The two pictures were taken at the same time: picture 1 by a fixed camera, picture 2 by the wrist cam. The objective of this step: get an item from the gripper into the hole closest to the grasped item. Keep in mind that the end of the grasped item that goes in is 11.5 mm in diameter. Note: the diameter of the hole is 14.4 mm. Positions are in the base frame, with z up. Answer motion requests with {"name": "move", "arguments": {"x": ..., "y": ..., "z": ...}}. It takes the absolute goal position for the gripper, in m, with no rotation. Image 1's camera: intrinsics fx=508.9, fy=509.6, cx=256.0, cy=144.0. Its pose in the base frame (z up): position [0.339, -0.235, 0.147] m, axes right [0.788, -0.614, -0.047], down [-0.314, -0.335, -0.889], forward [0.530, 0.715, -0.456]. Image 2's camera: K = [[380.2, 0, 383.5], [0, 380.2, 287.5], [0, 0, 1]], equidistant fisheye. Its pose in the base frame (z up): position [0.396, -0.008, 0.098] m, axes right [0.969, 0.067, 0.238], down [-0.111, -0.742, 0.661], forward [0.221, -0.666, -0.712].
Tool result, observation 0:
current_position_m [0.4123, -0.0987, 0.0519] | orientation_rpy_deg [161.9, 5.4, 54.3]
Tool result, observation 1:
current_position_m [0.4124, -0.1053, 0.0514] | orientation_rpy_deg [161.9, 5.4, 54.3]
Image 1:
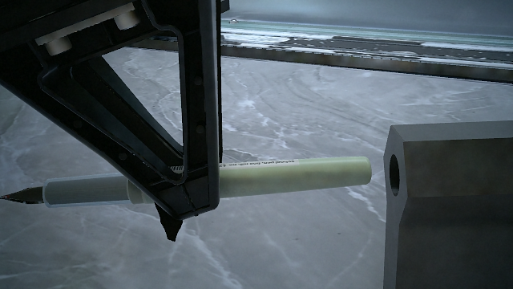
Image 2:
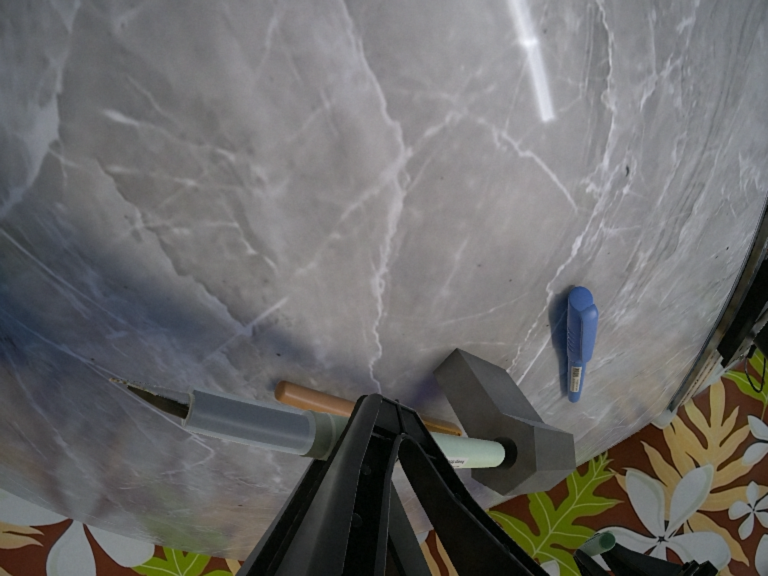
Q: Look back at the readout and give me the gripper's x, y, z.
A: [0.4124, -0.1053, 0.0514]
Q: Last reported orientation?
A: [161.9, 5.4, 54.3]
